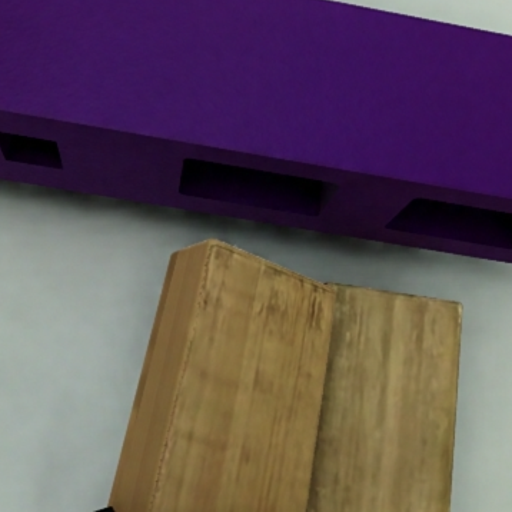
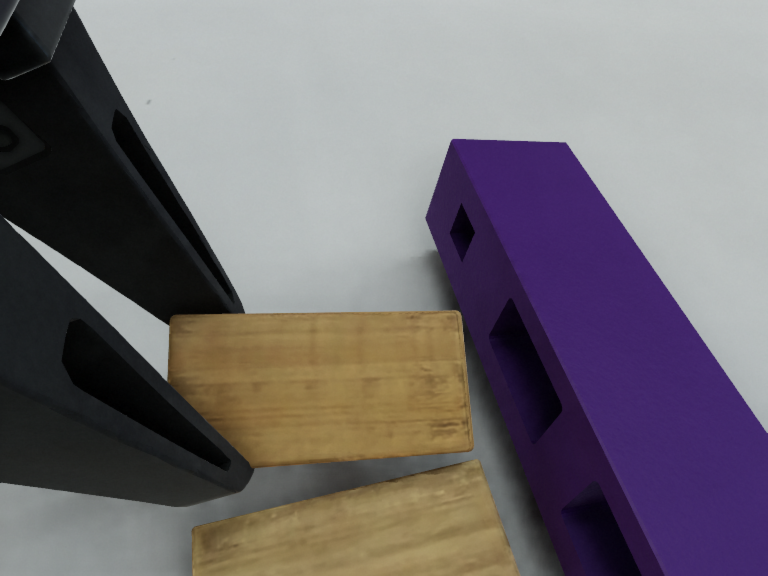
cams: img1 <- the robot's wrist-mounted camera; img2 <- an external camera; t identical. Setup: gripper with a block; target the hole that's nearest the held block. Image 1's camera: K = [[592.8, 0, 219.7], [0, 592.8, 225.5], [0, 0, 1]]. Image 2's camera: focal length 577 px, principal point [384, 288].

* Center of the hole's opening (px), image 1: [255, 189]
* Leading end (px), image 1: [254, 269]
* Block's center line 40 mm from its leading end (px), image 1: [210, 494]
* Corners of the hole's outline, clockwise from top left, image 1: [183, 157], [341, 184], [317, 217], [178, 193]
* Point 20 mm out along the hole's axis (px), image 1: [244, 284]
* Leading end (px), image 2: [456, 382]
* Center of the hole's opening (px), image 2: [521, 369]
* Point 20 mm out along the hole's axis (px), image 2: [441, 377]
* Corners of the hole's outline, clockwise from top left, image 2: [510, 295], [564, 409], [532, 446], [487, 337]
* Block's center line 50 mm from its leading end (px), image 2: [221, 392]
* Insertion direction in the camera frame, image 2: [0.96, -0.05, 0.29]
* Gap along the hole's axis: 16.7 mm
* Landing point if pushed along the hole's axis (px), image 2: [523, 375]
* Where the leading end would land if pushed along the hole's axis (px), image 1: [263, 191]

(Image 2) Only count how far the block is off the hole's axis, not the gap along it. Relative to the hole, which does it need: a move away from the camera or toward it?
away

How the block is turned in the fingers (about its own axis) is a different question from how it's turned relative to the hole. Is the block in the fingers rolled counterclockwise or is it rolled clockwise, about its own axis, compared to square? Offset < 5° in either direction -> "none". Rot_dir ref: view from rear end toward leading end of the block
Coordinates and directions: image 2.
Clockwise

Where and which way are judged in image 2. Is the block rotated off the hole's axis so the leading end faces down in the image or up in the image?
Down

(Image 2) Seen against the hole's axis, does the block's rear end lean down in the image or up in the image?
Up

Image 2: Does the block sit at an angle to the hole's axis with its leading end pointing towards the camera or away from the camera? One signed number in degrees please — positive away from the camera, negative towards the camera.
-4

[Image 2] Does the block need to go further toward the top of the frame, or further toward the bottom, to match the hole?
Further toward the top

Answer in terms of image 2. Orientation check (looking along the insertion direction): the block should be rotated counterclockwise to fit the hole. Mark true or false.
True

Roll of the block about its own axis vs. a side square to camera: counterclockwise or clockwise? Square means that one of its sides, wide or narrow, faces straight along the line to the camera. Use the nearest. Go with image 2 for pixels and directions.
Counterclockwise
